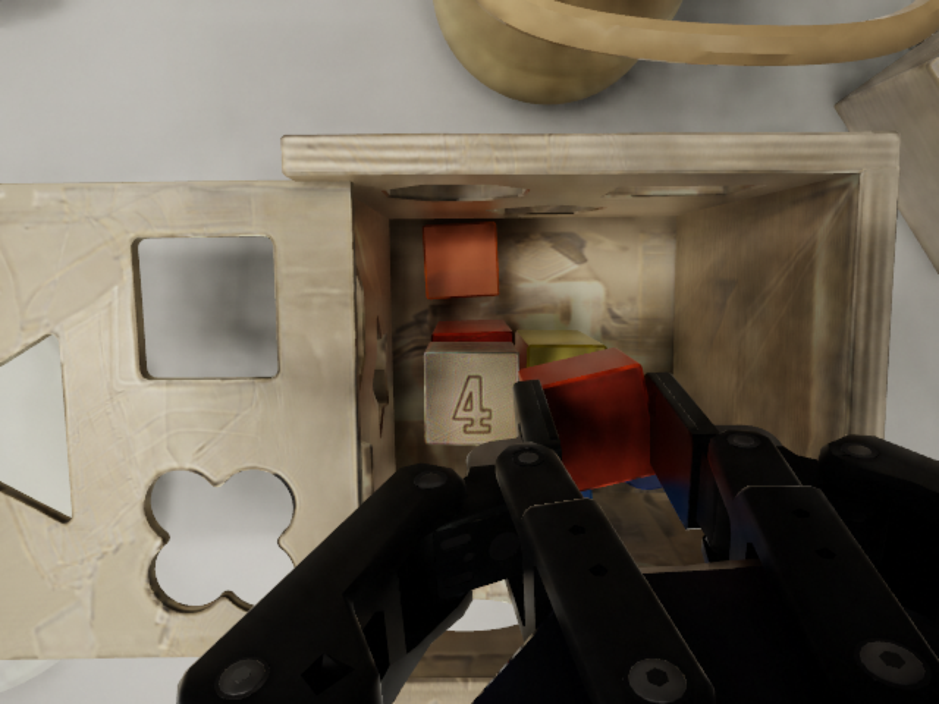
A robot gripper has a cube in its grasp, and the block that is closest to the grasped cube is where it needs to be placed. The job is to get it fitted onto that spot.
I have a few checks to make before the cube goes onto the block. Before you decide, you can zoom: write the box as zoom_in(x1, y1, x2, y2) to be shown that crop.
zoom_in(470, 270, 700, 500)
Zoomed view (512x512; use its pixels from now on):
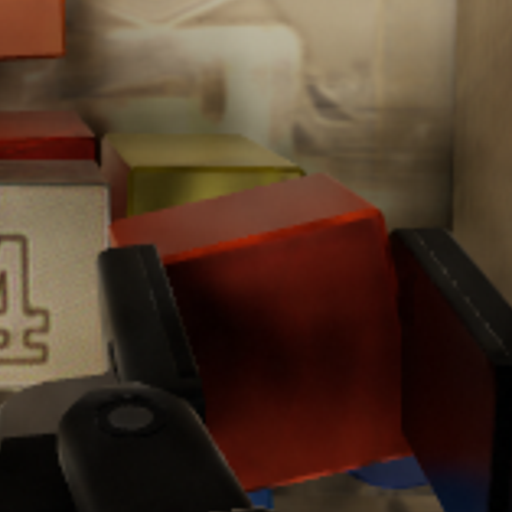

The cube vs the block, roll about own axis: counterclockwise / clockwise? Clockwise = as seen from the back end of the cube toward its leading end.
Counterclockwise

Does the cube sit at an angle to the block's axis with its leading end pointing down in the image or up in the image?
Up

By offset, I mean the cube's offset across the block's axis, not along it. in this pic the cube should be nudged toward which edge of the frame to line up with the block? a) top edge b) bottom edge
b

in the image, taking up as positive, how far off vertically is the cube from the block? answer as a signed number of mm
+1.6 mm

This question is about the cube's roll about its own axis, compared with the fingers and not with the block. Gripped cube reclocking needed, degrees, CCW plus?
-10°

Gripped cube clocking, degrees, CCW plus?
+10°

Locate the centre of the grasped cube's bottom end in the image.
[239, 303]

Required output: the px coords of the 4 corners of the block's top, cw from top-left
[127, 164], [309, 167], [302, 344], [123, 342]

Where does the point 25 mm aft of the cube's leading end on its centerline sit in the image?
[276, 357]

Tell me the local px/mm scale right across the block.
6.4

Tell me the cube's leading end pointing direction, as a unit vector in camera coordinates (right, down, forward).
[-0.01, -0.16, 0.99]

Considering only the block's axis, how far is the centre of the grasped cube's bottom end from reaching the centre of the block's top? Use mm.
Can't tell exactly when looking along the axis: roughly 41 to 66 mm. A side view would settle it.

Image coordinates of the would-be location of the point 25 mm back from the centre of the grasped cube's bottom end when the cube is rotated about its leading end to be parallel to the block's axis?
[276, 348]

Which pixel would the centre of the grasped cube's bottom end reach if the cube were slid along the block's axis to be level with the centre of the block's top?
[193, 245]
